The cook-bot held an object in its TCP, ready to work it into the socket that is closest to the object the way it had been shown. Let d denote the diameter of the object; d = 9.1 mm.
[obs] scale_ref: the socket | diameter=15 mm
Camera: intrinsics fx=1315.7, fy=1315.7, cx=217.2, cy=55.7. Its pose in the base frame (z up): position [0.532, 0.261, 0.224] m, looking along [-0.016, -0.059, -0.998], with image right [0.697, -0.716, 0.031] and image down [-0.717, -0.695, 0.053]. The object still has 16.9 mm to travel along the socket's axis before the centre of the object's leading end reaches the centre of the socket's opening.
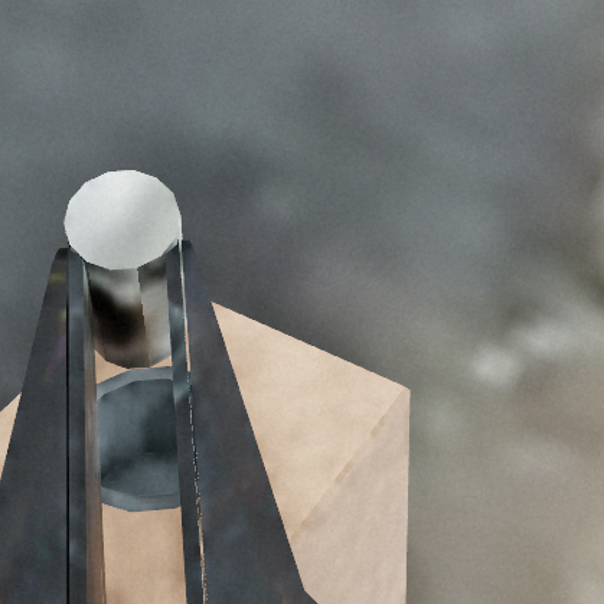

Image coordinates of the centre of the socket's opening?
(151, 434)
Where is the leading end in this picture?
(137, 322)
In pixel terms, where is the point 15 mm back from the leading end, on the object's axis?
(124, 236)
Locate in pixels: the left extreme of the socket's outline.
(74, 446)
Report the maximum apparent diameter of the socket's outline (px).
152 px
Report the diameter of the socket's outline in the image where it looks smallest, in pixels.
115 px
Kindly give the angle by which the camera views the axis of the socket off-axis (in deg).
43°
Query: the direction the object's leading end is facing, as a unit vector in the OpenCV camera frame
[0.02, 0.62, 0.79]
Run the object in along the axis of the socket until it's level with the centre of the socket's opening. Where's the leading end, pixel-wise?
(153, 452)
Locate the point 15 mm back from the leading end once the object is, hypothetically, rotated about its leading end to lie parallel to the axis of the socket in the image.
(120, 188)
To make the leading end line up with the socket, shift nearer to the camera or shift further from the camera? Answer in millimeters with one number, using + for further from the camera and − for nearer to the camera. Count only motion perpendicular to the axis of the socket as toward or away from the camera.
2.2
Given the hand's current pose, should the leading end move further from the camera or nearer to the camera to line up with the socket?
Further
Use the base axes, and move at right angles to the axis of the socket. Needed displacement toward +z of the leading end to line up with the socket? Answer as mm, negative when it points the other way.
-2.0
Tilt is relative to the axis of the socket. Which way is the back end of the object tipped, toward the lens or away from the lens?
Toward the lens
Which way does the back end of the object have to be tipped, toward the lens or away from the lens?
Away from the lens
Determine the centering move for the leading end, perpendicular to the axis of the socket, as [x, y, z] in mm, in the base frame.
[0.6, 0.9, -2.0]
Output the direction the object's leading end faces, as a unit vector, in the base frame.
[-0.44, -0.49, -0.75]
